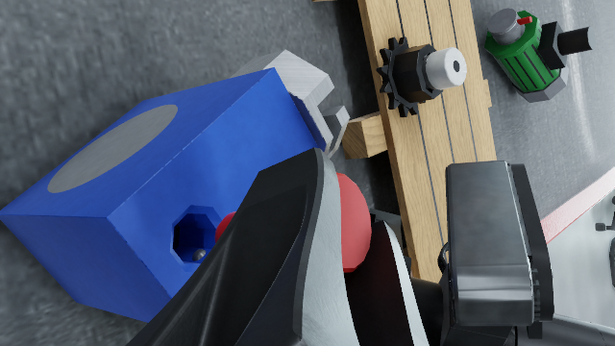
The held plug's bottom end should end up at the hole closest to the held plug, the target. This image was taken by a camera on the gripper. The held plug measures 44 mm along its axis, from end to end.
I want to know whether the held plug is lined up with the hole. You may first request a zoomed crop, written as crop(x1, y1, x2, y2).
crop(50, 26, 370, 346)
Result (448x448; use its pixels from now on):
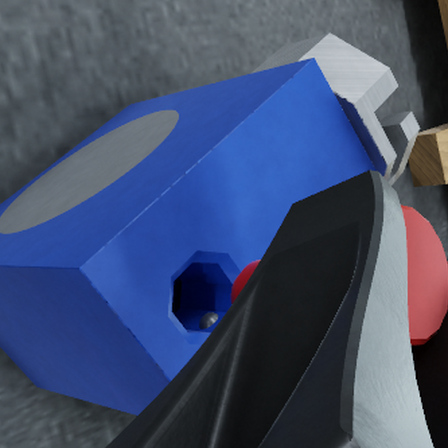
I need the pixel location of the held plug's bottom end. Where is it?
(251, 298)
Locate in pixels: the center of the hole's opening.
(209, 297)
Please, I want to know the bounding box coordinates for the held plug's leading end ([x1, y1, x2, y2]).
[227, 268, 273, 329]
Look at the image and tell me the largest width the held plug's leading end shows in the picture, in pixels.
61 px
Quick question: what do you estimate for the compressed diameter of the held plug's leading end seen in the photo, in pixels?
45 px
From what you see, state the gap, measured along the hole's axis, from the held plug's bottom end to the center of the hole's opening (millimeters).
19.1 mm
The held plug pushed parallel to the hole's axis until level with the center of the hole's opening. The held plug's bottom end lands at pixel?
(201, 295)
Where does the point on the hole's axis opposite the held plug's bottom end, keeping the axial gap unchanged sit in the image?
(259, 300)
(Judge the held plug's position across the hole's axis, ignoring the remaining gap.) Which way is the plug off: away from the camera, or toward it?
toward
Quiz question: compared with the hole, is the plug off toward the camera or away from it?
Toward it
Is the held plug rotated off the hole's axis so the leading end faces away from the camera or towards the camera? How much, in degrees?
towards, 5°
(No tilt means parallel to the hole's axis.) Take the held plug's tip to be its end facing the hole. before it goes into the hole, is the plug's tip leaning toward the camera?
yes
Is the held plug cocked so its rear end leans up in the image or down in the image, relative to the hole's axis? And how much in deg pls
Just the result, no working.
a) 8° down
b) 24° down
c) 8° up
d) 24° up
c
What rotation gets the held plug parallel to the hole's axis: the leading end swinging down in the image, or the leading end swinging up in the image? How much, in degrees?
up, 8°
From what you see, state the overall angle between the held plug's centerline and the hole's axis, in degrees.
10°
